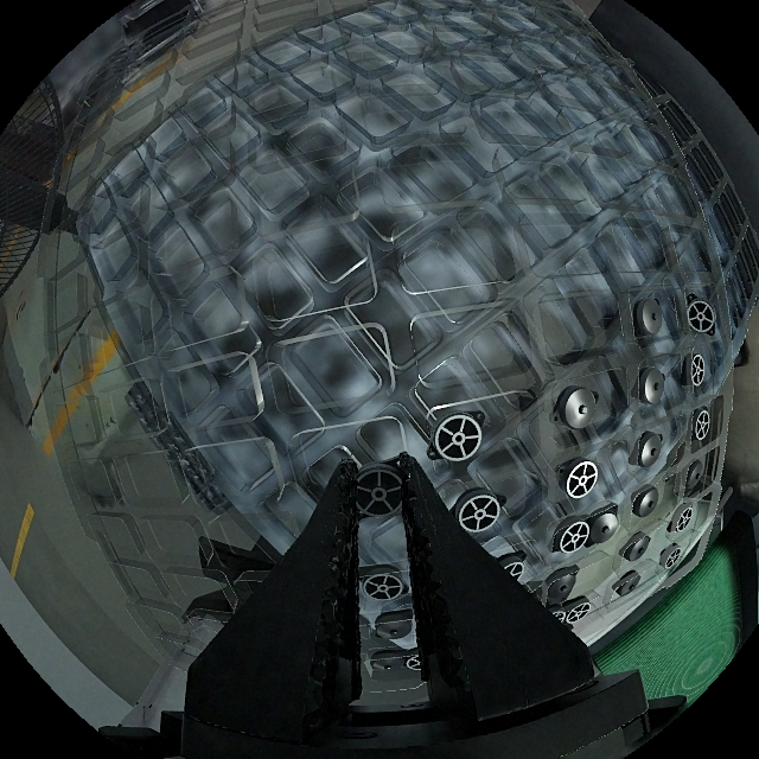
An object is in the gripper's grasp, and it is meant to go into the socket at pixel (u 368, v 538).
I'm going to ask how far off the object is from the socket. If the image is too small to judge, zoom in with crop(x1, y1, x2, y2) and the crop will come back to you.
crop(230, 270, 600, 640)
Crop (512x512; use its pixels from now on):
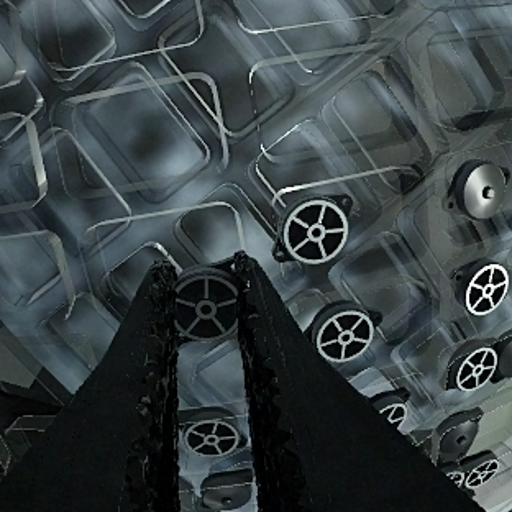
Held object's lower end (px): x=206, y=299
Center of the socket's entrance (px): x=191, y=371
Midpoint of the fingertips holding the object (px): x=204, y=273
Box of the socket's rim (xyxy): [107, 319, 271, 413]
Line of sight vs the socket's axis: 34°
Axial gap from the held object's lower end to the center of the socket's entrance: 4.4 mm
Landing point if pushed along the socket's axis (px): x=206, y=292
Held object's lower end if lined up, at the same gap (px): x=190, y=380

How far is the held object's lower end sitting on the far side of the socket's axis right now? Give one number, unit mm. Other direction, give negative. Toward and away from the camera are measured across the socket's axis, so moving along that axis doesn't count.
-25.2

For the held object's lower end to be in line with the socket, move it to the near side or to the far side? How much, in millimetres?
25.2 mm to the far side

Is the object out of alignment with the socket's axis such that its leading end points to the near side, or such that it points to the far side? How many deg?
4° to the far side

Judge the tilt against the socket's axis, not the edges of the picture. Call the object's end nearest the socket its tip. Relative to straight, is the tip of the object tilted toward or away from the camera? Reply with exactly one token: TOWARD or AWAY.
AWAY
